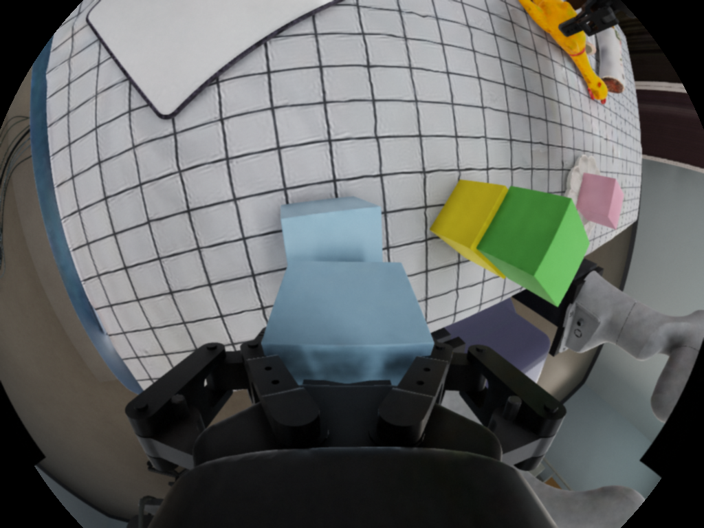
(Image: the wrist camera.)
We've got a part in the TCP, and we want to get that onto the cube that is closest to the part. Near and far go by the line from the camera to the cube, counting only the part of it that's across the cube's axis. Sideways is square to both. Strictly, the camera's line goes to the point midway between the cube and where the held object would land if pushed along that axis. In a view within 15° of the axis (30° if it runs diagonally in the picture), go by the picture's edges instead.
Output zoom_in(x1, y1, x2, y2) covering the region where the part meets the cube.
zoom_in(160, 150, 470, 460)
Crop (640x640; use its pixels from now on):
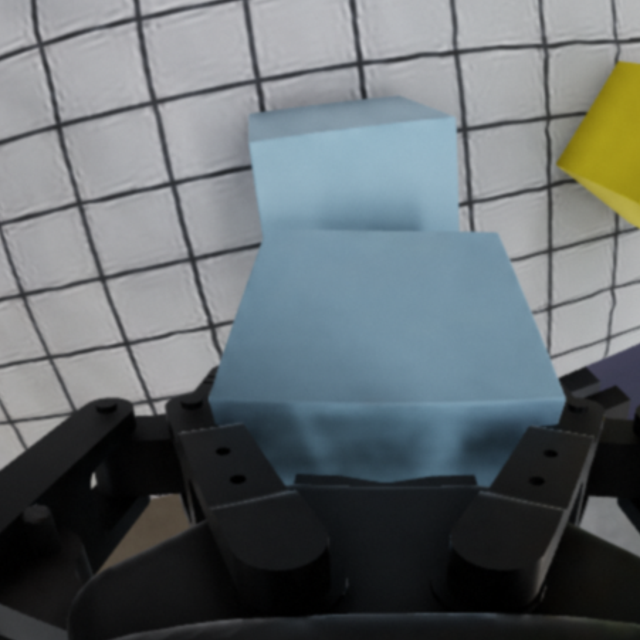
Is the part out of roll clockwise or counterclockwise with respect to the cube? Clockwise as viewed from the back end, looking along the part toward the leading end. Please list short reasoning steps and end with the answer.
Across its leading end, its midline runs from (275, 322) to (484, 324)
Matched to the cube, that would run from (276, 329) to (485, 317)
So it's rolled about 5° clockwise
So: clockwise
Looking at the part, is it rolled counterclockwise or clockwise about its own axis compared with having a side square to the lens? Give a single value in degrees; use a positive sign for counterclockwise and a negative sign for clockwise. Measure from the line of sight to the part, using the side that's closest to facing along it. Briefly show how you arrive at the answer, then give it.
Across its leading end, its midline runs from (275, 322) to (484, 324)
Square to the camera, that would run from (275, 325) to (485, 321)
So it's rolled about 2° clockwise
So: -2
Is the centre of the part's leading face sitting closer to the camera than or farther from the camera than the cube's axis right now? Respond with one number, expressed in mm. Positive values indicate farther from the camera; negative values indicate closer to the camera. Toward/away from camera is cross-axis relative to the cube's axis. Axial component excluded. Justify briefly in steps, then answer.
Leading end at (380, 324), cube at (364, 227)
Gap along the axis ≈ 23.3 mm
Pushed straight on, it lands at (365, 293)
Its miss has a component of 57.7 px farther from the camera
Scale that way ≈ 2.53 px/mm
Offset = 57.7 / 2.53 = 22.8 mm
So: 22.8
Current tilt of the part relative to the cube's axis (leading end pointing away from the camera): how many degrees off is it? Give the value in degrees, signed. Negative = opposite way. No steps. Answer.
-2
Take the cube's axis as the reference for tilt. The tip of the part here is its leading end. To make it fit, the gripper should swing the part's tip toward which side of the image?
Left
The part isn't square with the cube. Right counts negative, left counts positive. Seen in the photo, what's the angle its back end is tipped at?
15°
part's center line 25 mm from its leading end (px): (381, 377)
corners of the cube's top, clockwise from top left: (247, 142), (457, 115), (462, 298), (279, 333)
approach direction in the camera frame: [-0.26, -0.34, 0.90]
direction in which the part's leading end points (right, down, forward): [-0.04, -0.48, 0.88]
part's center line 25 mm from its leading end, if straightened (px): (401, 366)
